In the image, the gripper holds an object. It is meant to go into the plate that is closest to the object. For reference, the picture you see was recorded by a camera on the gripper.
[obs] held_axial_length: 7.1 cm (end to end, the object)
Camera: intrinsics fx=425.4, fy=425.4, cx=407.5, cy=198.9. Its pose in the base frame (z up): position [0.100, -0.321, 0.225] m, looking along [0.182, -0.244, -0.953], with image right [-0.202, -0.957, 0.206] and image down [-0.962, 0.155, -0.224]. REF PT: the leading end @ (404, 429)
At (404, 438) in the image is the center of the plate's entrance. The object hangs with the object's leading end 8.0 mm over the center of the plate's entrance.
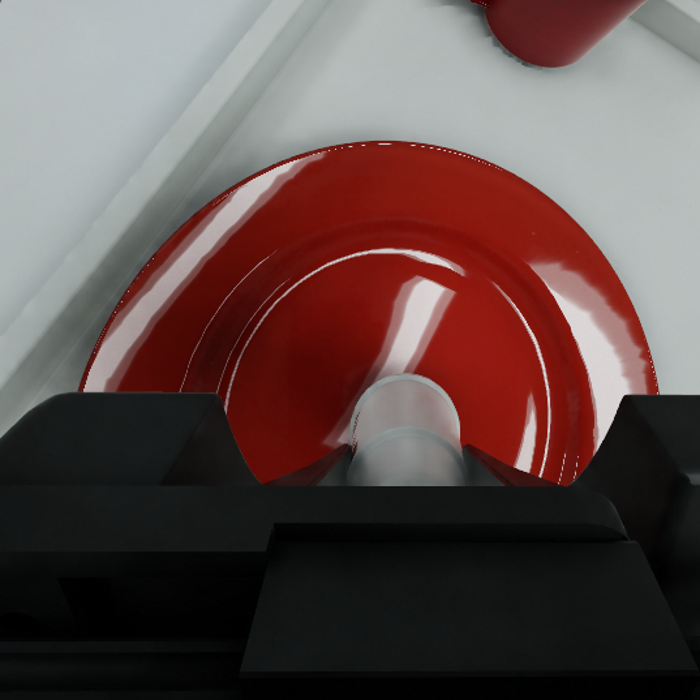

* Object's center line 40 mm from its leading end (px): (407, 480)
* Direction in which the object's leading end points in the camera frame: [-0.03, 0.13, 0.99]
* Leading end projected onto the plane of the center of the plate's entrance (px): (401, 424)

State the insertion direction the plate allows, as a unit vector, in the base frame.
[0.00, 0.00, -1.00]

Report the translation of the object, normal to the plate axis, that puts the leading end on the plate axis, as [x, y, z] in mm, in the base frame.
[-5.6, -0.2, 0.0]

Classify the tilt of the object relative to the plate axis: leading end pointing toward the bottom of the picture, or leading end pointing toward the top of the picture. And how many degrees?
Up, 6.0 degrees

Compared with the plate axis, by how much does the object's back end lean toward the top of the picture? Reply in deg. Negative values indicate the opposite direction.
-6.0

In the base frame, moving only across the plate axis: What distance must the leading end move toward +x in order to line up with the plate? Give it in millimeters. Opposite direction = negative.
-5.6

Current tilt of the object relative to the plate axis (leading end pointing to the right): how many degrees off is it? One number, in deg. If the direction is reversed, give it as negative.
10.3

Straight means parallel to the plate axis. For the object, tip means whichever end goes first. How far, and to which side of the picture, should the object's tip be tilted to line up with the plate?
10.3° to the left

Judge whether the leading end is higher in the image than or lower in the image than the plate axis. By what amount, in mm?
Higher, 5.4 mm

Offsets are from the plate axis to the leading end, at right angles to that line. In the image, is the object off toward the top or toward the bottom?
Top
